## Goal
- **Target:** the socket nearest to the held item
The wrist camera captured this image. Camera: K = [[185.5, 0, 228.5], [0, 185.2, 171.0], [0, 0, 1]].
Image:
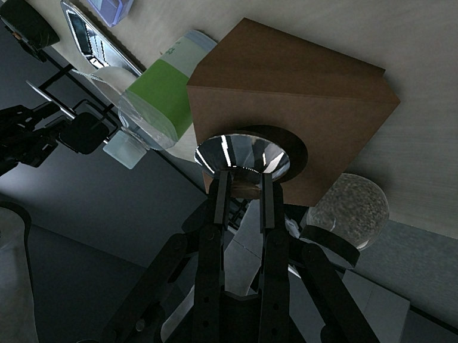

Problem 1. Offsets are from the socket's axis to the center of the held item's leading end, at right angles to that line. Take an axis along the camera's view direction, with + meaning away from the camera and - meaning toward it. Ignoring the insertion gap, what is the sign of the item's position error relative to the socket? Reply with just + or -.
-
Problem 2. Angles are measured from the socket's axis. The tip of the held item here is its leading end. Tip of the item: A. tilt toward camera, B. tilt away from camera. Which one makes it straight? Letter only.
B
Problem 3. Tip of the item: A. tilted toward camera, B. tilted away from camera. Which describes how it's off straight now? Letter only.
A
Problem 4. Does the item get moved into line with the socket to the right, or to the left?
right
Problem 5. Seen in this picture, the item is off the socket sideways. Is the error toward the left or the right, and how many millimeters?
Toward the left, 16.3 mm
